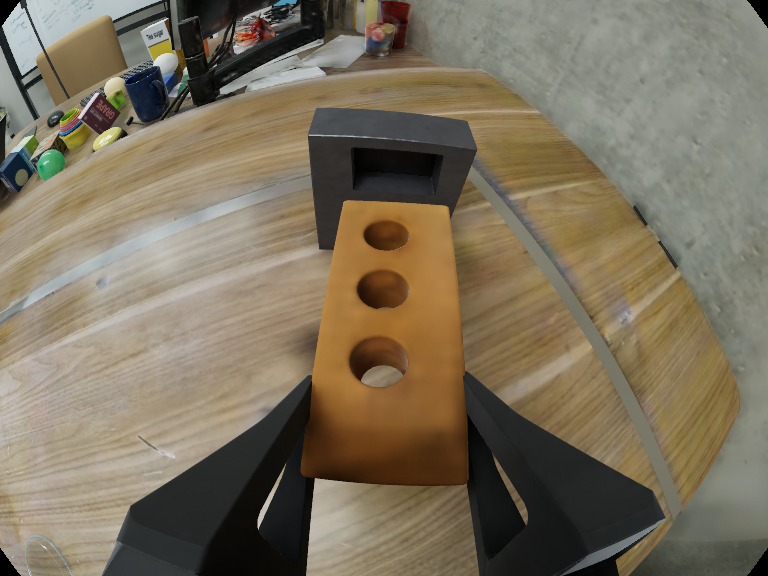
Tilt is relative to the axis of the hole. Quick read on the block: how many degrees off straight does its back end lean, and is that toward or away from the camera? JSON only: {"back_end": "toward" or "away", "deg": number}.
{"back_end": "toward", "deg": 5}
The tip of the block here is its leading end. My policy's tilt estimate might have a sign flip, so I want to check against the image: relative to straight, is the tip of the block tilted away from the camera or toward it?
The tip is tilted away from the camera.
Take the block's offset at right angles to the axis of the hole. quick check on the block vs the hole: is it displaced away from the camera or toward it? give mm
toward the camera, 9 mm
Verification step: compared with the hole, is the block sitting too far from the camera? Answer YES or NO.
NO
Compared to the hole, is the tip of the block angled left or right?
Right.
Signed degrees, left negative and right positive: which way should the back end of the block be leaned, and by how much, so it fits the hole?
+3°
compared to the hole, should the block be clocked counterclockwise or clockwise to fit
clockwise
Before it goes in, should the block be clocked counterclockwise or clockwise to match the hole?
clockwise
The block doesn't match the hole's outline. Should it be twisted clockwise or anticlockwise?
clockwise
